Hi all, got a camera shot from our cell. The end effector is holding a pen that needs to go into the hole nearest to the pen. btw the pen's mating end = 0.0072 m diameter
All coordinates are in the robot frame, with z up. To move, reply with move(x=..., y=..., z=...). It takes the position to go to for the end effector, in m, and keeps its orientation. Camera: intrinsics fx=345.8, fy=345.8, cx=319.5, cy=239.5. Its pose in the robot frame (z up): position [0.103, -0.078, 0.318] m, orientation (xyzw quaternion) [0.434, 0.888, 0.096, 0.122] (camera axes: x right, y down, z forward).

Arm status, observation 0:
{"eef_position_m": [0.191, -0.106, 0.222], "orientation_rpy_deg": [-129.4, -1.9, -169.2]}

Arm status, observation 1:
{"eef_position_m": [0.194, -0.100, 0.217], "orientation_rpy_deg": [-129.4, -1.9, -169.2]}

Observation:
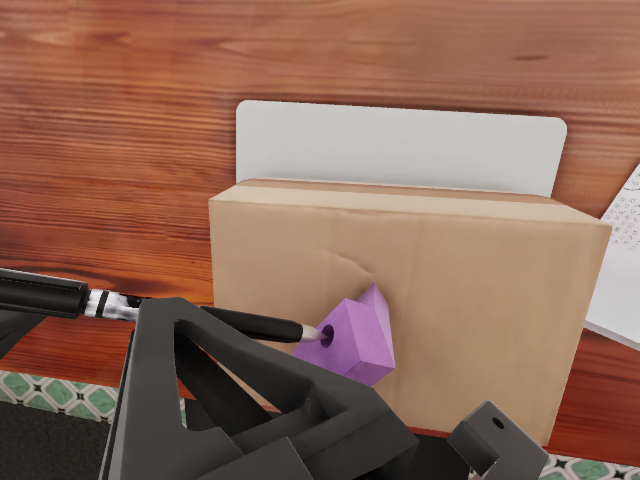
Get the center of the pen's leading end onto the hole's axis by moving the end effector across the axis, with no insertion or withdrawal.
move(x=0.196, y=-0.101, z=0.214)

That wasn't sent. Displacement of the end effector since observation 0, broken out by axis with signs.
[0.003, 0.006, -0.005]

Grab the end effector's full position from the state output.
[0.194, -0.100, 0.217]
